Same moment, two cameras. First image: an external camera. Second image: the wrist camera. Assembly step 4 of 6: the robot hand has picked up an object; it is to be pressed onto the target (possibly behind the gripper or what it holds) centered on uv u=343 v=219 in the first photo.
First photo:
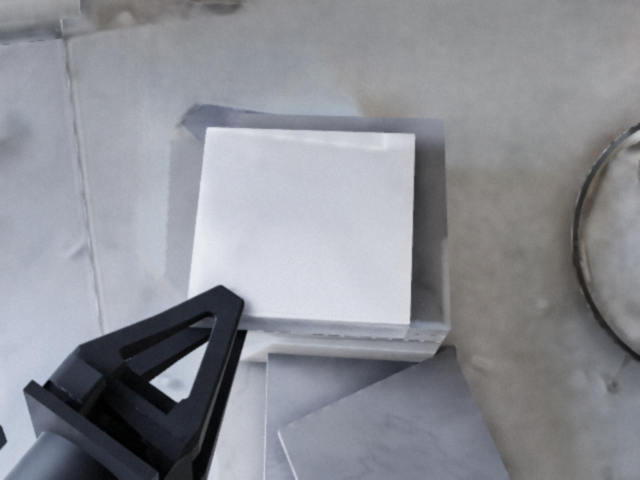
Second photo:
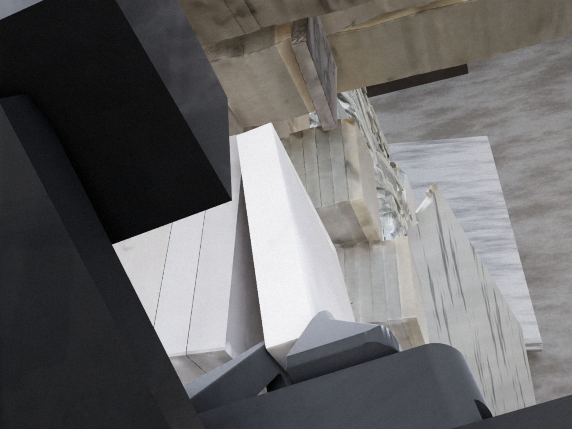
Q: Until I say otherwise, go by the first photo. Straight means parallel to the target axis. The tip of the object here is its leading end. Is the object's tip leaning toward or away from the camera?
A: It's leaning toward the camera.
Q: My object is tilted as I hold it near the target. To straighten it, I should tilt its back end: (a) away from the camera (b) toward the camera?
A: b
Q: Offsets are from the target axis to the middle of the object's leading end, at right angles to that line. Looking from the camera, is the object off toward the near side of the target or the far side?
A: Near side
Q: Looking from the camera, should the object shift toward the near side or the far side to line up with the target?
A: Far side
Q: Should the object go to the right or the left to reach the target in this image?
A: The right
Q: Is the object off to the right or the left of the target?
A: It's off to the left.
